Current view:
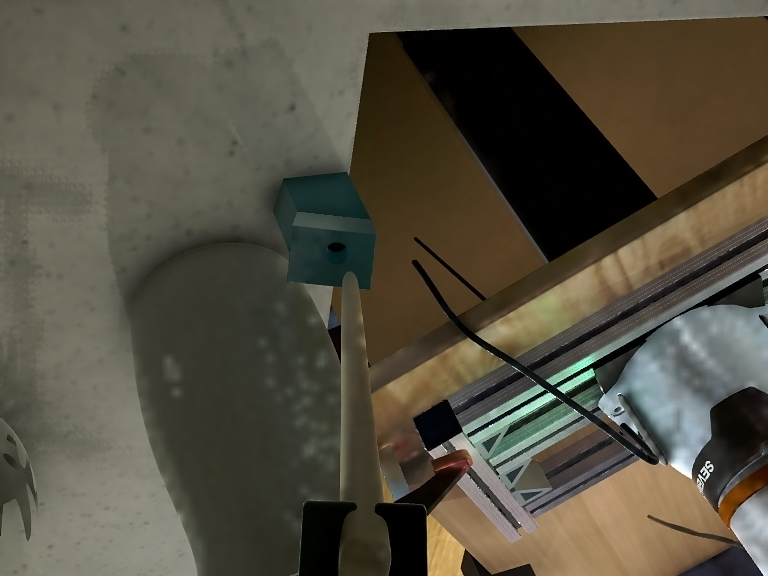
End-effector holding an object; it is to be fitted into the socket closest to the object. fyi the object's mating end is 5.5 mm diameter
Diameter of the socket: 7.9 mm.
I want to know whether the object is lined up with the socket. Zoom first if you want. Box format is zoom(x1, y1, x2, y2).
zoom(290, 240, 390, 340)
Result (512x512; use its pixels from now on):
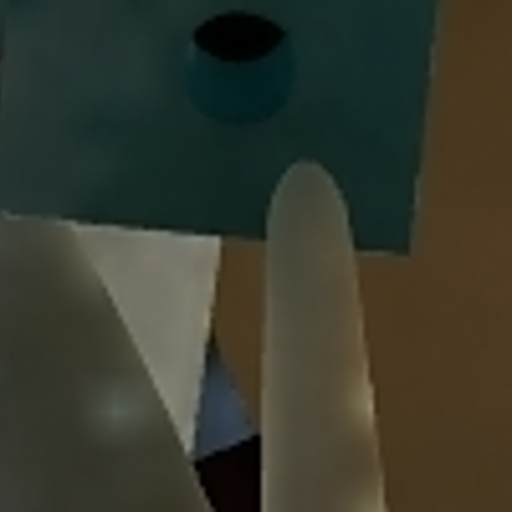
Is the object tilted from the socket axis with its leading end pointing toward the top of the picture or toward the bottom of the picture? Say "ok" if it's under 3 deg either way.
ok
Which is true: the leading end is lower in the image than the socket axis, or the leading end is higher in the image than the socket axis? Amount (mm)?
7.3 mm lower
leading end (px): (305, 178)
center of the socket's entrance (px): (238, 69)
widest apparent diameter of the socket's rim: 116 px
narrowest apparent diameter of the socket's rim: 113 px
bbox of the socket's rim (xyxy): [181, 12, 296, 126]
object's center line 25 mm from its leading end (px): (309, 244)
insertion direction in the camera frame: [-0.06, -0.19, 0.98]
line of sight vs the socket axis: 8.6 deg
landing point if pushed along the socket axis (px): (305, 173)
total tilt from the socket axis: 0.6 deg
